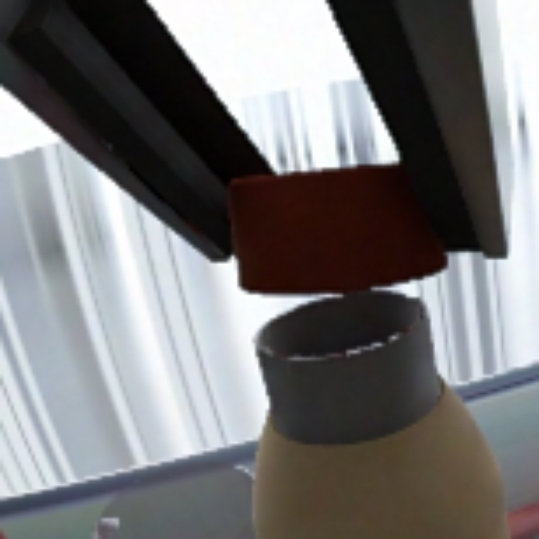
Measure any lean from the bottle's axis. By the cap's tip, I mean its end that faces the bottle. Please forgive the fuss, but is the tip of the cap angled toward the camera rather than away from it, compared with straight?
Yes
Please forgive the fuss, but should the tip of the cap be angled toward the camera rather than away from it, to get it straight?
No
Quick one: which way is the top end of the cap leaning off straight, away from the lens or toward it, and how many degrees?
Away from the lens, 7°
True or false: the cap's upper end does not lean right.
false
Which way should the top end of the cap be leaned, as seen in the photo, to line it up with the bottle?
Left
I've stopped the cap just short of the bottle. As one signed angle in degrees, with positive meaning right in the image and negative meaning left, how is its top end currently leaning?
4°
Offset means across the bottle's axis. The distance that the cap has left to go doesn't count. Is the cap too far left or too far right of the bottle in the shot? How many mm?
Right, 2.4 mm
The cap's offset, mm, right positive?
2.4 mm
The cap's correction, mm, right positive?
-2.4 mm
